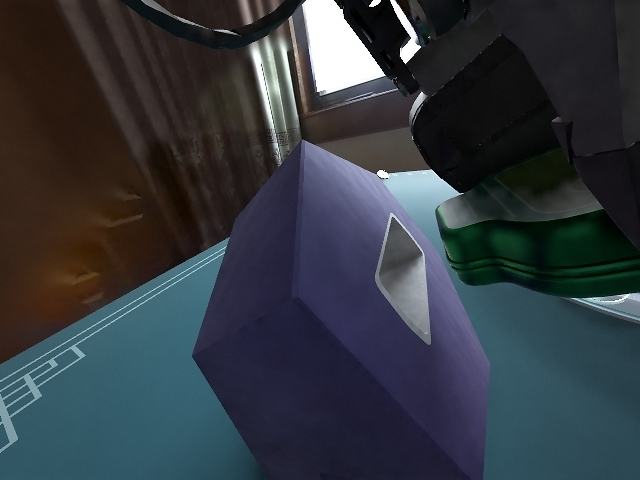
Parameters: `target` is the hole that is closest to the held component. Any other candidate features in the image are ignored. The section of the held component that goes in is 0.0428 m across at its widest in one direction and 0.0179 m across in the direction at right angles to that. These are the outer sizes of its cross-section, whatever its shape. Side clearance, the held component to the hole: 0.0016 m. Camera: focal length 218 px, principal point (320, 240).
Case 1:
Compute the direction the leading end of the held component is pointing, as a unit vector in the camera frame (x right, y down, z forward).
[-0.79, 0.32, 0.52]

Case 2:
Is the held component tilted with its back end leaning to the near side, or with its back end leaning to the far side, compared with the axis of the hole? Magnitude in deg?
far side, 6°

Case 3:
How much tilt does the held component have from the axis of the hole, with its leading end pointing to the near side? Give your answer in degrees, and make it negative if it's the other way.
6

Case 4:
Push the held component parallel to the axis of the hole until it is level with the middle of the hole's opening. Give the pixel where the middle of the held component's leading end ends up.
(405, 262)

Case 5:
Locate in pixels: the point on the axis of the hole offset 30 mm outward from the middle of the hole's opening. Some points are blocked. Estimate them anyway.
(509, 212)

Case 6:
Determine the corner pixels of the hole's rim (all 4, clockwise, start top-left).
(392, 214), (422, 251), (428, 341), (377, 282)

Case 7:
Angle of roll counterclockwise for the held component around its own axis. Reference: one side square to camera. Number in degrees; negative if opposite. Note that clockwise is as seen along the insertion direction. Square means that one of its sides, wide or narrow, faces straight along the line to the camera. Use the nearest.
30

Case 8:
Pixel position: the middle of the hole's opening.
(406, 262)

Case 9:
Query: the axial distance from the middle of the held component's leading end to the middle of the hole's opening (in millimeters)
12.7 mm

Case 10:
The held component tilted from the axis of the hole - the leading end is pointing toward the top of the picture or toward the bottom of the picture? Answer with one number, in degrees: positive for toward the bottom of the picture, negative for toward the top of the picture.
-11

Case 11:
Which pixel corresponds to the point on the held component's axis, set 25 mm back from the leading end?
(555, 212)

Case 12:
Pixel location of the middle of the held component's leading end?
(442, 244)
